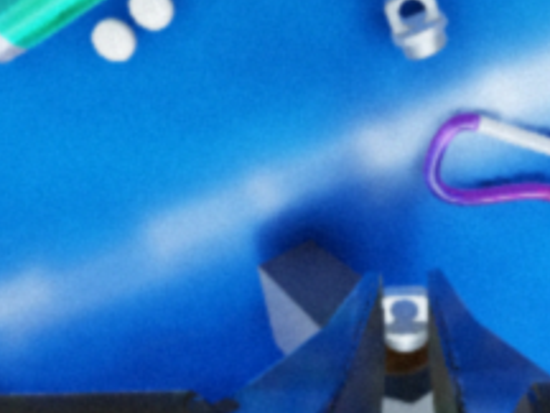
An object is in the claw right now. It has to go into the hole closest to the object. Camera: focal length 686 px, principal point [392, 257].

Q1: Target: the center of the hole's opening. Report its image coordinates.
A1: [399, 348]

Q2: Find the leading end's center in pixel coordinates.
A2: [405, 338]

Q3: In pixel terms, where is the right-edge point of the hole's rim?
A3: [431, 345]

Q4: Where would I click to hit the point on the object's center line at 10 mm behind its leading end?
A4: [404, 303]

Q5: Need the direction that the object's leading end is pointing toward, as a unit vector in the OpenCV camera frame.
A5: [0.05, 0.83, 0.55]

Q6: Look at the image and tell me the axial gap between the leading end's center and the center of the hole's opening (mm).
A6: 3.0 mm

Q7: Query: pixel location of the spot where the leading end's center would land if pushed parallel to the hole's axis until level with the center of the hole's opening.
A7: [406, 347]
